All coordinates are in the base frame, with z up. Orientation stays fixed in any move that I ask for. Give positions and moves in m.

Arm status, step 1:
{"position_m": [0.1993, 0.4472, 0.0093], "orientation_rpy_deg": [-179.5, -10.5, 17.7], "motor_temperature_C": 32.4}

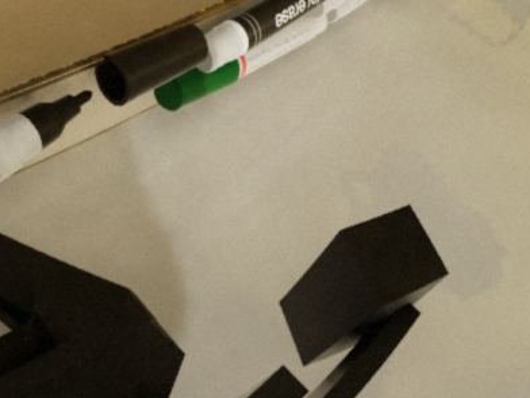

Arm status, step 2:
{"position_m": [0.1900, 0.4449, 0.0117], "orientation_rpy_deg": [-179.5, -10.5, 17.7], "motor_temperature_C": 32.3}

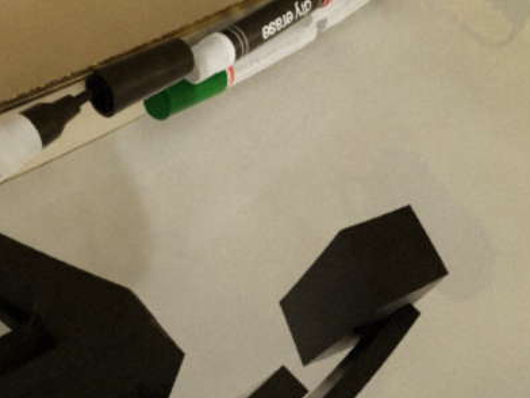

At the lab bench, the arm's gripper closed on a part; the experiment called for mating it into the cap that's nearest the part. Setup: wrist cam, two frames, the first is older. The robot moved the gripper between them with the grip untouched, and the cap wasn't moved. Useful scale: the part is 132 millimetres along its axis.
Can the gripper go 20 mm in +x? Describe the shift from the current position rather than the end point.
[0.0200, 0.0000, 0.0000]
